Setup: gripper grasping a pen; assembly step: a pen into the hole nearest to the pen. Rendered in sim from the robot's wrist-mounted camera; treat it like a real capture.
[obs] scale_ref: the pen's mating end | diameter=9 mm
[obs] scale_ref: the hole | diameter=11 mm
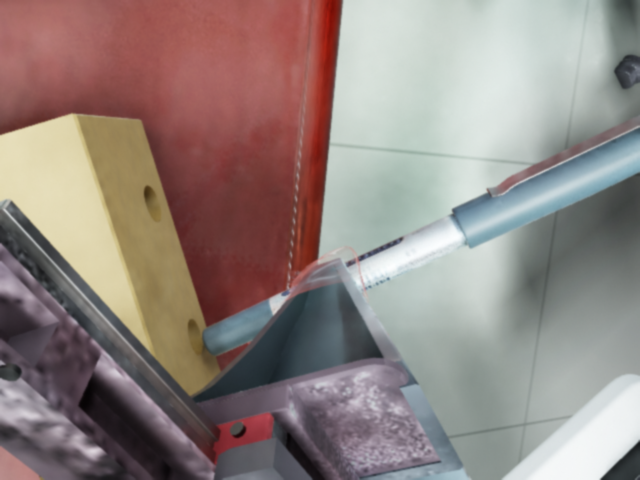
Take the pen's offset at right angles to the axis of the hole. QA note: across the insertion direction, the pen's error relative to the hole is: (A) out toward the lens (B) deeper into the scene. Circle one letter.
A
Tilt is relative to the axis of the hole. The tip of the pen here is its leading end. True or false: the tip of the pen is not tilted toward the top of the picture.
True
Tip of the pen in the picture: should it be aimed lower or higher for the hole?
higher
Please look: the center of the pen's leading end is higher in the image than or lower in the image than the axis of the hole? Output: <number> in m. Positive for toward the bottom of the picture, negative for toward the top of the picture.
0.0027
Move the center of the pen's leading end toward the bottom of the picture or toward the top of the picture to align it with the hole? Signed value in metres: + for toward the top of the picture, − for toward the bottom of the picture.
0.0027
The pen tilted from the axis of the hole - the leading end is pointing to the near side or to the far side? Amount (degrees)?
far side, 5 degrees
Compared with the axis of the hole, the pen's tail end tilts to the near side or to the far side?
near side
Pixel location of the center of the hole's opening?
(195, 336)
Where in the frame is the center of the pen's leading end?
(208, 343)
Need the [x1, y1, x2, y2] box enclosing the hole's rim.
[187, 318, 202, 355]
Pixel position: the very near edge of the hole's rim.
(189, 338)
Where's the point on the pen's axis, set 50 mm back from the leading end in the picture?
(365, 272)
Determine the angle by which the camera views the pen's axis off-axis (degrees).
67 degrees
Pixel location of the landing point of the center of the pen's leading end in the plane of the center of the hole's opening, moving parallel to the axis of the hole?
(194, 346)
